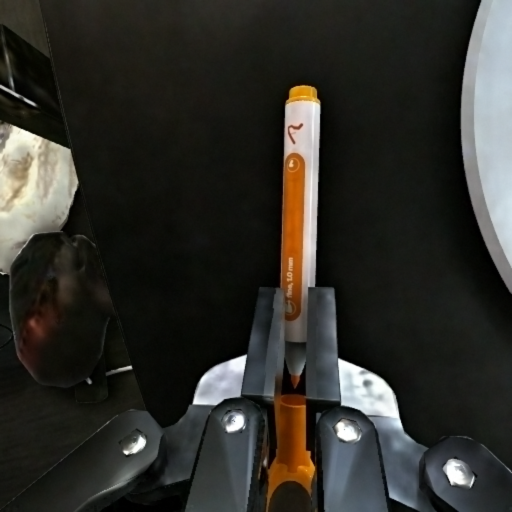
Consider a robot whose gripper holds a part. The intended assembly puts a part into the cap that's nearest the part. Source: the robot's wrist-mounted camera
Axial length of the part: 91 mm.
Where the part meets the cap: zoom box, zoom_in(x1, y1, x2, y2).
zoom_in(230, 290, 380, 440)
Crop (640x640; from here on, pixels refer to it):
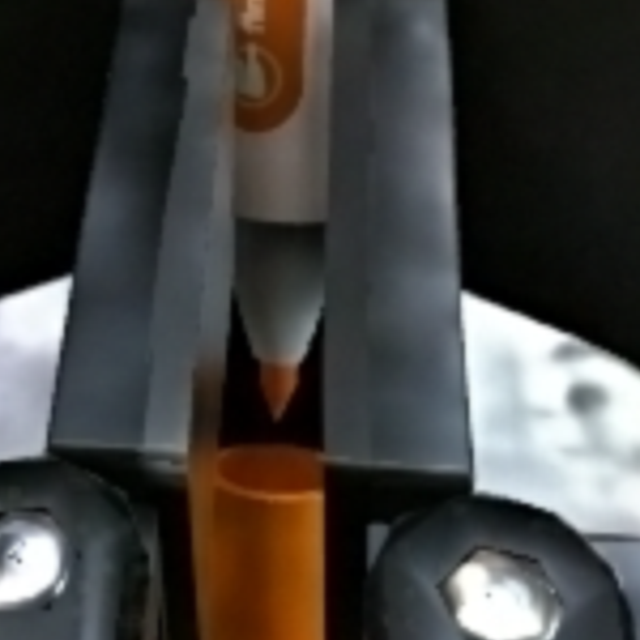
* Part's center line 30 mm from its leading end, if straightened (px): x=285, y=10
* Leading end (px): x=276, y=424
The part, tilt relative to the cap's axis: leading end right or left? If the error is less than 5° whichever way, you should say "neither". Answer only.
neither
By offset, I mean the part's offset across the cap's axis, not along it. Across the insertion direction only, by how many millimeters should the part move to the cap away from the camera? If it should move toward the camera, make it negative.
-2.3 mm
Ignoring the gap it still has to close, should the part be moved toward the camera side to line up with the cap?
Yes
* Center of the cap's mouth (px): x=275, y=470
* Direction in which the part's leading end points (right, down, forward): [-0.02, 1.00, 0.04]
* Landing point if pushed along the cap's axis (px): x=276, y=457
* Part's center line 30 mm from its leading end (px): x=287, y=11
